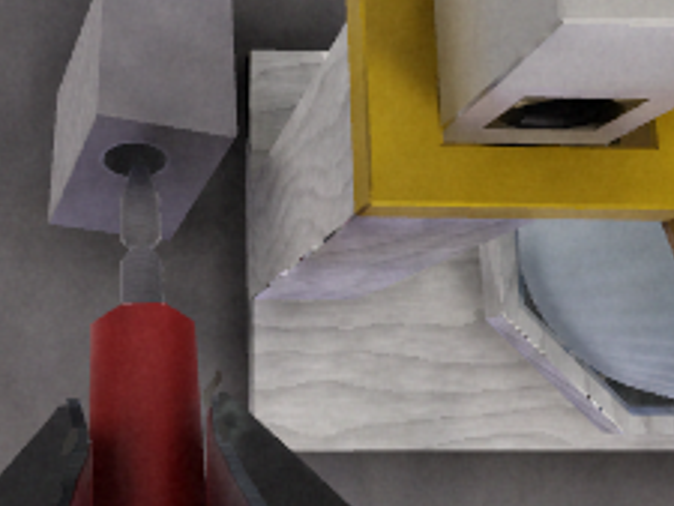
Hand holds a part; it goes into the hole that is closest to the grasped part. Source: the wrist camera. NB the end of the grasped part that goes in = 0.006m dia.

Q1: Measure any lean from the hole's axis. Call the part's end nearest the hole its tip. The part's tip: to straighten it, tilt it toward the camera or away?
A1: Toward, by 14°.
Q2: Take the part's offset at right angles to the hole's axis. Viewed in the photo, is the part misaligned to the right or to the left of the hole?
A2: Right
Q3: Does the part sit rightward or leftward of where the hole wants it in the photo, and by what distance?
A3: Rightward, 1 mm
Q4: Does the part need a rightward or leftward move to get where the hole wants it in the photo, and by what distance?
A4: Leftward, 1 mm
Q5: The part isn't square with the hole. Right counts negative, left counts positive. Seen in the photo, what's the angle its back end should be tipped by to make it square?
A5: 2°
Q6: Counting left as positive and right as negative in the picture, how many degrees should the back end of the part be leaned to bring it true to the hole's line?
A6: 2°
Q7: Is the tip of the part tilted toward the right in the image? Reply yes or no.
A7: no
